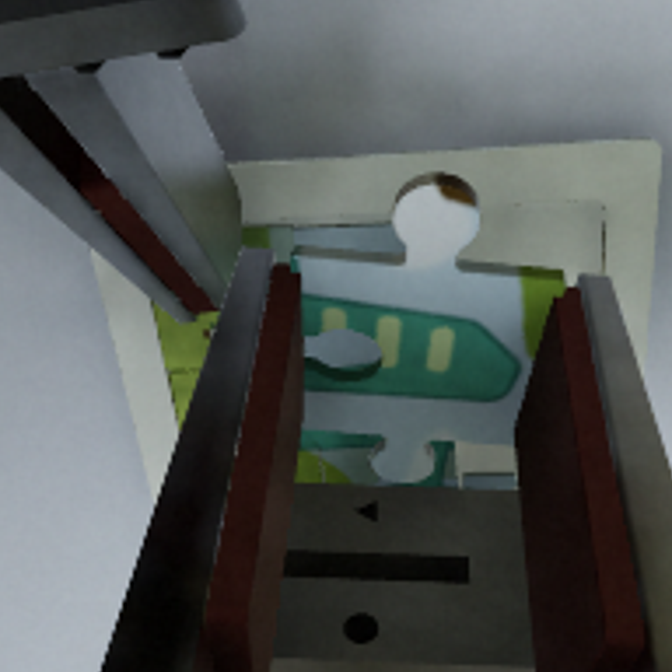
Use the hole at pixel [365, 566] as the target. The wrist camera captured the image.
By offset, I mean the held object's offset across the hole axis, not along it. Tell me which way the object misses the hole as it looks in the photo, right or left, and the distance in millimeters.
Right, 4.9 millimeters
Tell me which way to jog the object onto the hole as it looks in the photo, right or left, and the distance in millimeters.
Left, 4.9 millimeters
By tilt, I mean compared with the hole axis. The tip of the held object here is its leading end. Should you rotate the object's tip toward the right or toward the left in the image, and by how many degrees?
Toward the right, 3°
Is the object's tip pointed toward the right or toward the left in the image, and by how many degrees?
Toward the left, 3°
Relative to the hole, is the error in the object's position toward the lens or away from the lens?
Away from the lens
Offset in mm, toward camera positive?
-1.7 mm
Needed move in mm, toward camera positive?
1.7 mm
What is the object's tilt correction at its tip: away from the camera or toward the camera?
The tip needs 7° toward the camera.
